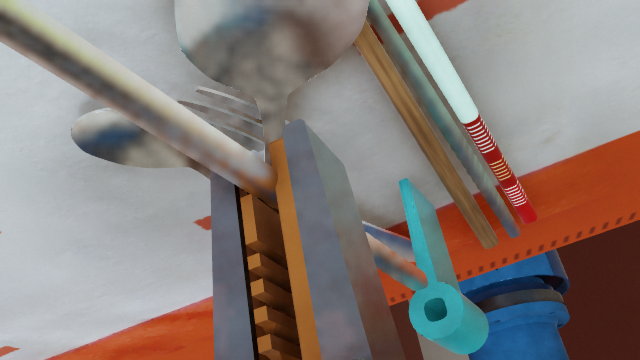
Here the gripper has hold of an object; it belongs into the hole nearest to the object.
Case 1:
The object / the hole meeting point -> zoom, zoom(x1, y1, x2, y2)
zoom(380, 220, 520, 360)
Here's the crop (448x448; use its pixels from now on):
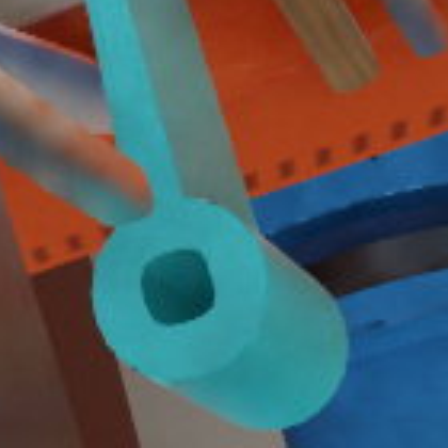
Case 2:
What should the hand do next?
Swing the object's rear end 6 deg left and 6 deg toward the top of the picture, pivoting on its leading end. Shift the object 2.9 mm left and 3.0 mm toward the bottom of the picture. Then guide it straight in.
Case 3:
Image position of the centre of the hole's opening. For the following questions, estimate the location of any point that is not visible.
[177, 286]
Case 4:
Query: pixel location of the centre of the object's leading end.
[125, 197]
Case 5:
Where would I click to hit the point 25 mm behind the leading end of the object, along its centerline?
[46, 145]
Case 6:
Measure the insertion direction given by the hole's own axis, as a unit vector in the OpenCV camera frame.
[0.49, 0.39, 0.78]
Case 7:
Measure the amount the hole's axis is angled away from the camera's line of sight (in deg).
23 deg
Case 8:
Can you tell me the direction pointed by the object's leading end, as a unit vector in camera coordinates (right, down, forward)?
[0.39, 0.31, 0.87]
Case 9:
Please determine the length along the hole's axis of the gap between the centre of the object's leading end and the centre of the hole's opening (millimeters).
21.6 mm
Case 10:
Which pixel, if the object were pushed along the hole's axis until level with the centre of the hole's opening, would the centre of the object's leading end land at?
[202, 253]
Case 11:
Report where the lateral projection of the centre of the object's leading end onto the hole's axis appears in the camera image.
[97, 233]
